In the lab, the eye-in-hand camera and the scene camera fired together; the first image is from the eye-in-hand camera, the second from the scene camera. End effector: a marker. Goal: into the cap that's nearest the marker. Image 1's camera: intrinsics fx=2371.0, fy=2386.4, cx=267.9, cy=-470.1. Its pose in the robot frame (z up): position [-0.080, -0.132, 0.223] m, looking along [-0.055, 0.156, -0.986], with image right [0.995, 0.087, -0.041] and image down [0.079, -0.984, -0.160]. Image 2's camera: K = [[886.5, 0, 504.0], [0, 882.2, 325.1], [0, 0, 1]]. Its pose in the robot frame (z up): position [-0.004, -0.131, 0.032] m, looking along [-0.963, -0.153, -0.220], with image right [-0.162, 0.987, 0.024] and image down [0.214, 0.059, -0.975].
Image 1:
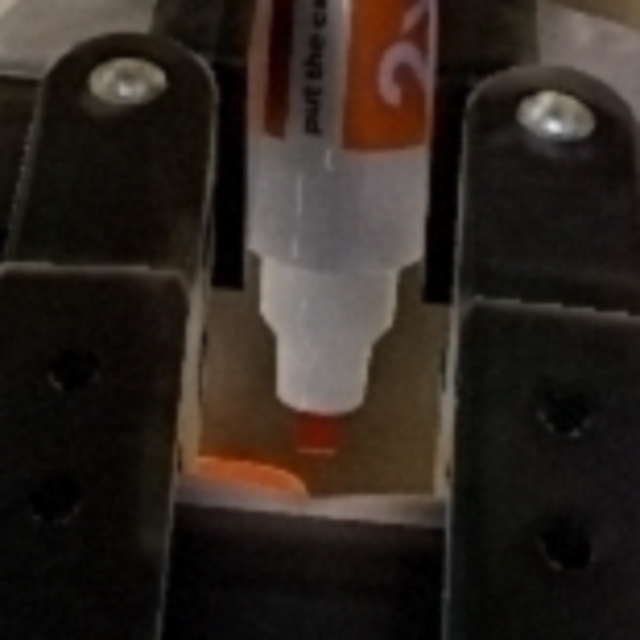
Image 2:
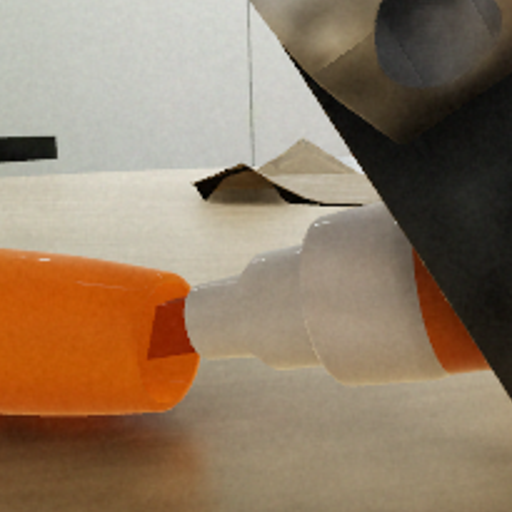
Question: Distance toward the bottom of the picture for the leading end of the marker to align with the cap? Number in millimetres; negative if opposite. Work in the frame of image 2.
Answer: 0
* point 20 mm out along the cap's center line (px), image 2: [351, 353]
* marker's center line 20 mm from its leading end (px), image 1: [333, 228]
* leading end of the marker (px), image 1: [315, 460]
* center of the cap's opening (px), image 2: [170, 341]
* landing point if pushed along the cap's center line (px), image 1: [312, 493]
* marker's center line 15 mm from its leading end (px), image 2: [295, 318]
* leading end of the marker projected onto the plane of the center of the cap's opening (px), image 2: [125, 339]
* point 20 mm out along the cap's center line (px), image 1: [238, 237]
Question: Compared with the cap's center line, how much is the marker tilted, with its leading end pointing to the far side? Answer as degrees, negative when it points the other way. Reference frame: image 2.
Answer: +3
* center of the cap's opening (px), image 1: [219, 478]
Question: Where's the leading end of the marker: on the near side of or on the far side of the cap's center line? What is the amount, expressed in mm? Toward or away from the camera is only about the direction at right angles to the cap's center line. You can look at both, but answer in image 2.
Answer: 8 mm to the near side
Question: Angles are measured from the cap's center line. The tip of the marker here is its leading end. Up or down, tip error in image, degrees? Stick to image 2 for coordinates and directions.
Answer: Down 11°
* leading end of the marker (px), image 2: [151, 340]
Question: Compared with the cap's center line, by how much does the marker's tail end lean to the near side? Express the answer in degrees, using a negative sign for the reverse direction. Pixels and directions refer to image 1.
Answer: +12
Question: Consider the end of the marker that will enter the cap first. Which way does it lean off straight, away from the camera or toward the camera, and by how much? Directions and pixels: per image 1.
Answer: Away from the camera, 12°
